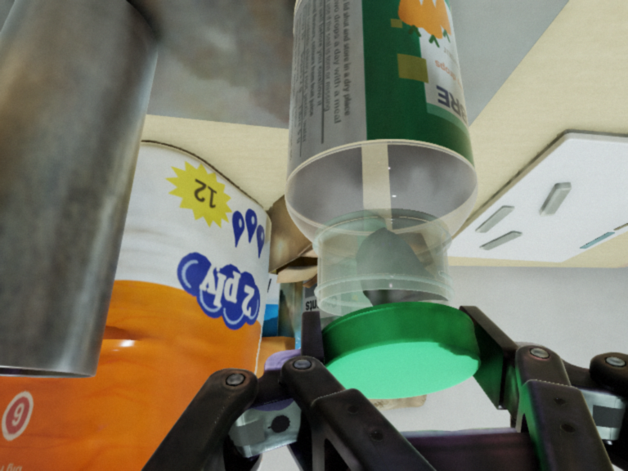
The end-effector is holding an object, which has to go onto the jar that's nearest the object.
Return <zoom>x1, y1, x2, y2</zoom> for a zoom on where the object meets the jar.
<zoom>170, 161, 480, 471</zoom>
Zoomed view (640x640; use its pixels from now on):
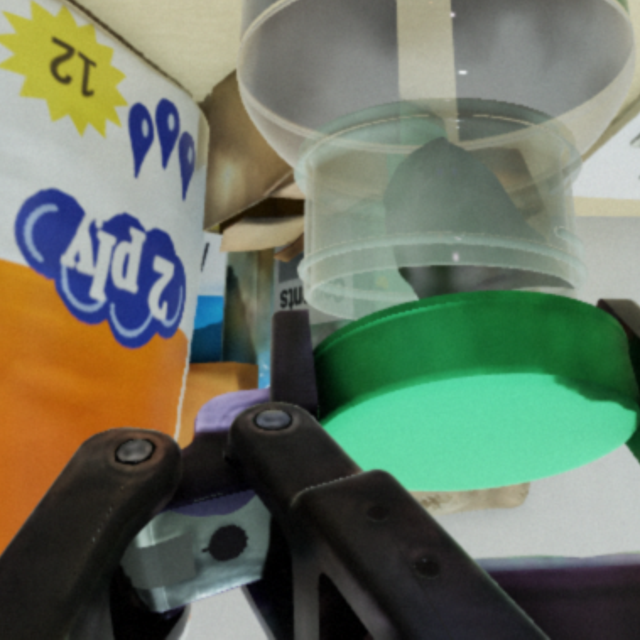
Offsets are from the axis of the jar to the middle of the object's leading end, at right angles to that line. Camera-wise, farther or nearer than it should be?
Farther
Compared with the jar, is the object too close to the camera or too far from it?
Too far
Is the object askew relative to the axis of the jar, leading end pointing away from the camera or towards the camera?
Away
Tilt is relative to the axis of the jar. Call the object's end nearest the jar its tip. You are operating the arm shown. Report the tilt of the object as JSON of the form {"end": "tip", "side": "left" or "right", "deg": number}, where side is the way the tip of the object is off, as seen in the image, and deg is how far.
{"end": "tip", "side": "left", "deg": 6}
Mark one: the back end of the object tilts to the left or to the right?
right
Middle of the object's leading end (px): (461, 369)
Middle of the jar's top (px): (440, 299)
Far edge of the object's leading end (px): (467, 425)
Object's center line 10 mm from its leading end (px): (470, 421)
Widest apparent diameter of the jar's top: 281 px
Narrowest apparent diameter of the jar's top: 62 px
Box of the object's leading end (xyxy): [303, 290, 626, 427]
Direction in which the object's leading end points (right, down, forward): [-0.04, -0.78, 0.62]
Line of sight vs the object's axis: 67°
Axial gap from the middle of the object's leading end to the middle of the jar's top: 12.5 mm
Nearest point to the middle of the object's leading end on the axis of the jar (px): (443, 366)
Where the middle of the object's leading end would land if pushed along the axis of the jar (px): (458, 302)
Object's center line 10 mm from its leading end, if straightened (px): (464, 425)
